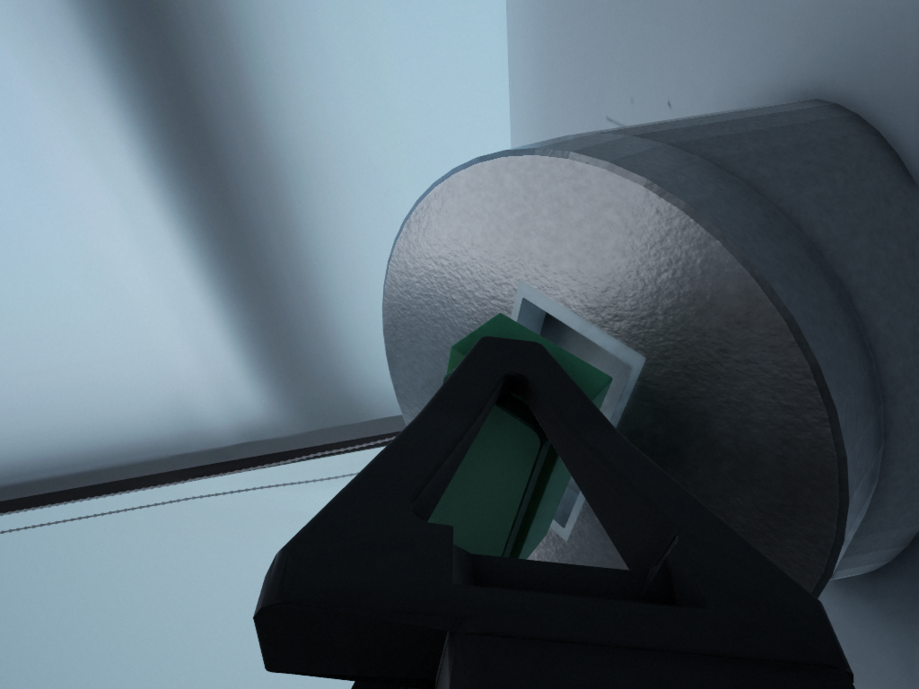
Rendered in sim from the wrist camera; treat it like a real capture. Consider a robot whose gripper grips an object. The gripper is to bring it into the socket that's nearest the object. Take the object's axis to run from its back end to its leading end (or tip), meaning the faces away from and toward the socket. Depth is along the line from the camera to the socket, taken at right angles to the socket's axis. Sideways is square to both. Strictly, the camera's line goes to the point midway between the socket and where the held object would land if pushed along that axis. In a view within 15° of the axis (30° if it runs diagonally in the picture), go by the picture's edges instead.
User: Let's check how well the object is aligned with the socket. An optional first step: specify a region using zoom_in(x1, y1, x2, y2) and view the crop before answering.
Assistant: zoom_in(260, 170, 730, 640)
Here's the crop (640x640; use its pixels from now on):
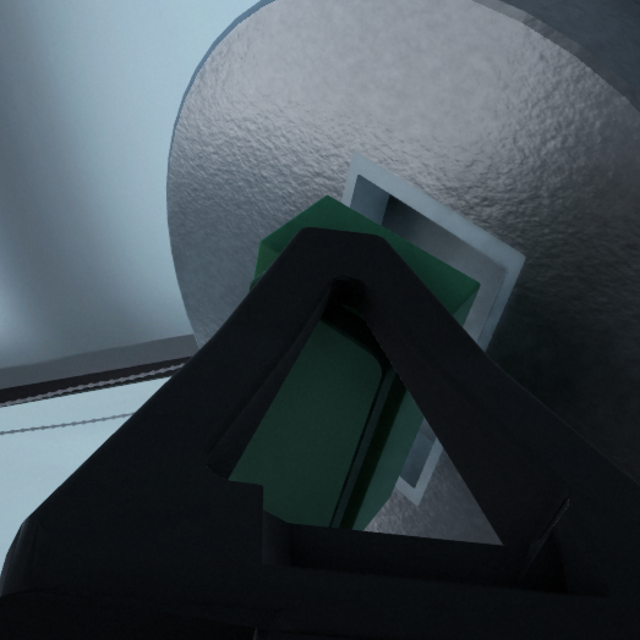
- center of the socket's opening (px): (388, 342)
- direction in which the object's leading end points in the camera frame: [0.62, -0.43, 0.66]
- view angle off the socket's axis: 49°
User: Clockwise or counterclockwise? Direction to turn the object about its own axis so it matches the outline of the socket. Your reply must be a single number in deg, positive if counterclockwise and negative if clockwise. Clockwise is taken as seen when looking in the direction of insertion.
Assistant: +1
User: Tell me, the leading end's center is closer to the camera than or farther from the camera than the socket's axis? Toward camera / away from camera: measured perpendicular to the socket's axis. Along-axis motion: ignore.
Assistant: closer
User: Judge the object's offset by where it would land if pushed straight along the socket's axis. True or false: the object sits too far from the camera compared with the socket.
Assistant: False
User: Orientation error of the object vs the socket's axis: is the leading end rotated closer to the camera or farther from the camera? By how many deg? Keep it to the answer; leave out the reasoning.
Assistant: farther, 2°
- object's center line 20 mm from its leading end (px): (300, 418)
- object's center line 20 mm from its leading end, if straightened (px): (290, 408)
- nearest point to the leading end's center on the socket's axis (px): (341, 375)
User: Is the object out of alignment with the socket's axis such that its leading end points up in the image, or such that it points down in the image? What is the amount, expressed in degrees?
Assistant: up, 7°
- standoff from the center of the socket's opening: 15.4 mm
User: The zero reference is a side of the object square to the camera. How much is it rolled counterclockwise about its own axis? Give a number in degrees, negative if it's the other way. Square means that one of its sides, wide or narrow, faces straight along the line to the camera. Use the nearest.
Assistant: +19
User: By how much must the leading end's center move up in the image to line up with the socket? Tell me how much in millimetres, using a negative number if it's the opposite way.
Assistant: -0.3
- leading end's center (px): (361, 359)
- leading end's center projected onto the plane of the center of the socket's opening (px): (408, 325)
